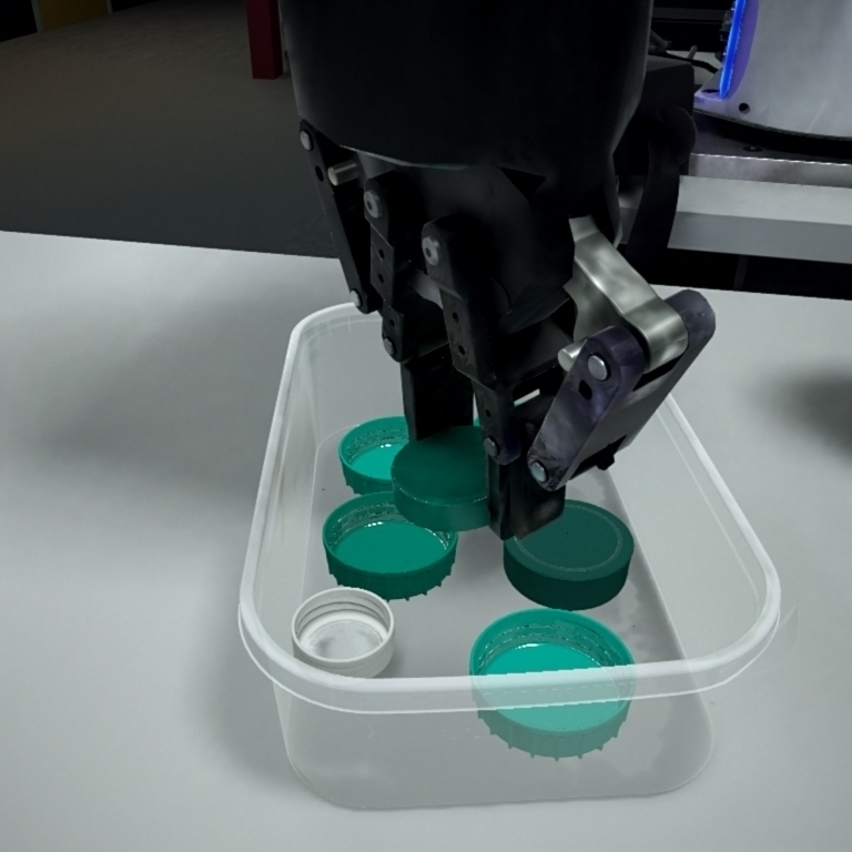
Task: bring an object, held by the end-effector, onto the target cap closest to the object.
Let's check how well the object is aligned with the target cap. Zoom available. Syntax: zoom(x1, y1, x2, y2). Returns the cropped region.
zoom(290, 300, 680, 690)
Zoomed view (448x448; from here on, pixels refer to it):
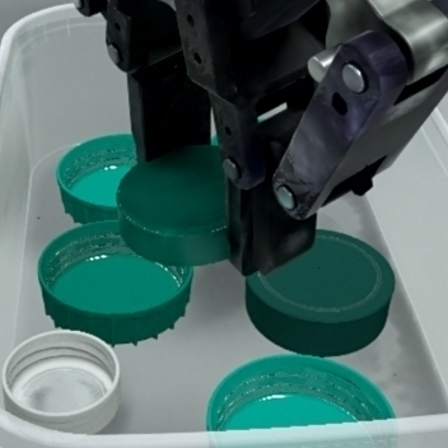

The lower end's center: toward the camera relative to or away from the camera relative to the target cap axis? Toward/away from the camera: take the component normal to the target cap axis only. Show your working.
Lower end at (194, 216), target cap at (115, 263)
Gap along the axis ≈ 4.4 mm
Pushed straight on, it lands at (194, 230)
Its miss has a component of 33.4 px away from the camera
Scale that way ≈ 2.23 px/mm
Offset = 33.4 / 2.23 = 15.0 mm
Answer: away

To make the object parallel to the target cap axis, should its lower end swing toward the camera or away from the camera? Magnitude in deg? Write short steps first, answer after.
If it were straight, the object would be seen about 55° from end-on
It's seen about 52° from end-on
Its top leans 55 - 52 = 3° toward the camera, so its lower end points away from the camera
Answer: 3° toward

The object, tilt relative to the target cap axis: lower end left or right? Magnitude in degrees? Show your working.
Lower end at (194, 216)
10 mm back along its center line: (191, 187)
If it were straight, that would be at (195, 186)
The difference has a component of 4.6 px left
At about 3.73 px/mm, that's 4.6 / 3.73 = 1.2 mm
Its top leans asin(1.2 / 10) = 7° that way, so its lower end points right
Answer: 7° right
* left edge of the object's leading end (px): (119, 224)
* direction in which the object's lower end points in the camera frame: [0.12, 0.82, 0.56]
